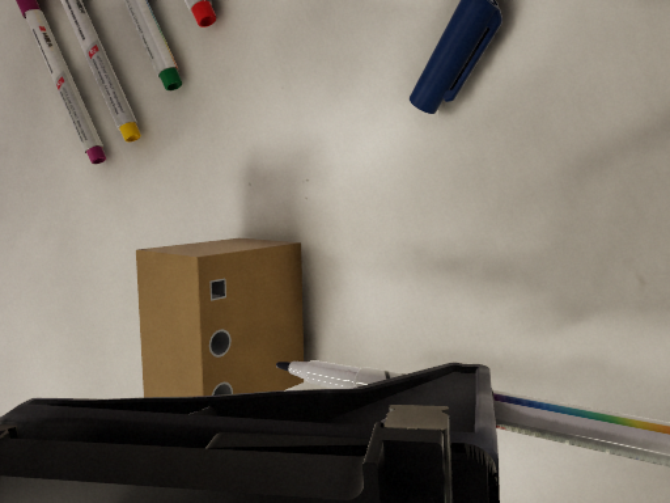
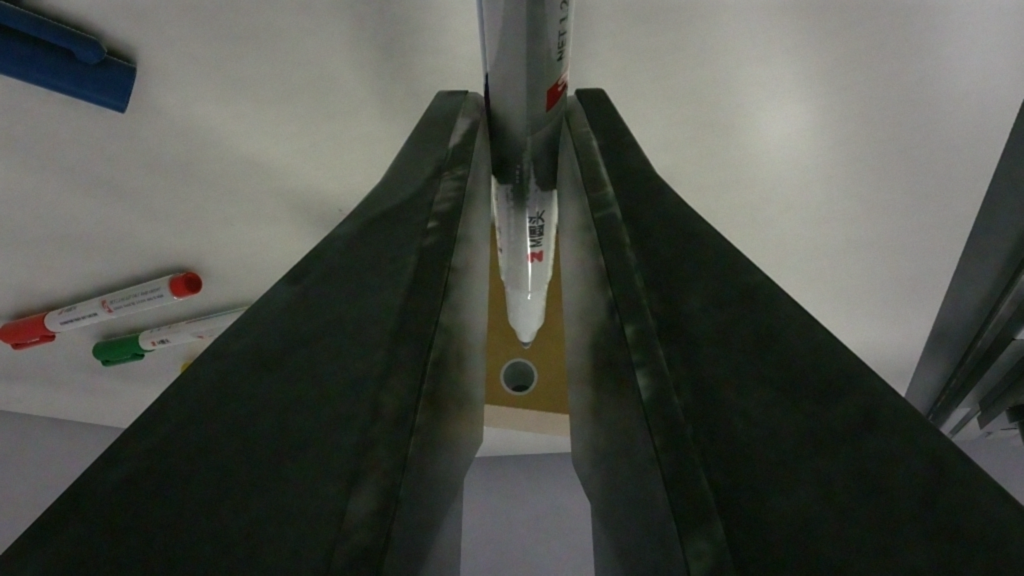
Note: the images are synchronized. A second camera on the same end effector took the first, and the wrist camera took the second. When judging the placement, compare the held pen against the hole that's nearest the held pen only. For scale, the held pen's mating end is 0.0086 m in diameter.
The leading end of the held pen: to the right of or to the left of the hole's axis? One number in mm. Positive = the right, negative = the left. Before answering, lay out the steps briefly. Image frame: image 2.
Leading end at (526, 345), hole at (518, 376)
Gap along the axis ≈ 31.0 mm
Pushed straight in, it lands at (528, 376)
Its miss has a component of 9.2 px to the right
Scale that way ≈ 3.4 px/mm
Offset = 9.2 / 3.4 = 2.7 mm
=> 2.7

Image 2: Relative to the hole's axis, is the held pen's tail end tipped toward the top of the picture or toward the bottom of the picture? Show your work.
Leading end at (526, 345)
50 mm back along its center line: (526, 229)
If it were straight, that would be at (521, 258)
The difference has a component of 30.0 px toward the top of the picture
At about 5.29 px/mm, that's 30.0 / 5.29 = 5.7 mm
Its tail end leans asin(5.7 / 50) = 7° that way, so its leading end points toward the bottom of the picture
=> up

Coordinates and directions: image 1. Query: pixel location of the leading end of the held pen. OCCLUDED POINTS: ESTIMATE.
(276, 364)

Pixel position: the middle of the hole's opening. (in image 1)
(220, 343)

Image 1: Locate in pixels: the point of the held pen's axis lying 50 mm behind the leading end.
(400, 389)

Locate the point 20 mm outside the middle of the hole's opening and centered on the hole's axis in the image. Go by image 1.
(254, 352)

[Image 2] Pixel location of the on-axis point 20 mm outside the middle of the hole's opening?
(516, 358)

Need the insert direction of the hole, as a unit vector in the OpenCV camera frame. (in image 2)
[0.04, 0.38, 0.92]

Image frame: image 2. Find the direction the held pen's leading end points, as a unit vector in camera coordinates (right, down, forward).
[0.02, 0.48, 0.87]

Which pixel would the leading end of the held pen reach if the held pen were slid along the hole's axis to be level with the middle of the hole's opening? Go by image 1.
(221, 349)

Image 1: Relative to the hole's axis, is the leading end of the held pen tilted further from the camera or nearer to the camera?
nearer

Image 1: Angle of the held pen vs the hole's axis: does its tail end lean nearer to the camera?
no
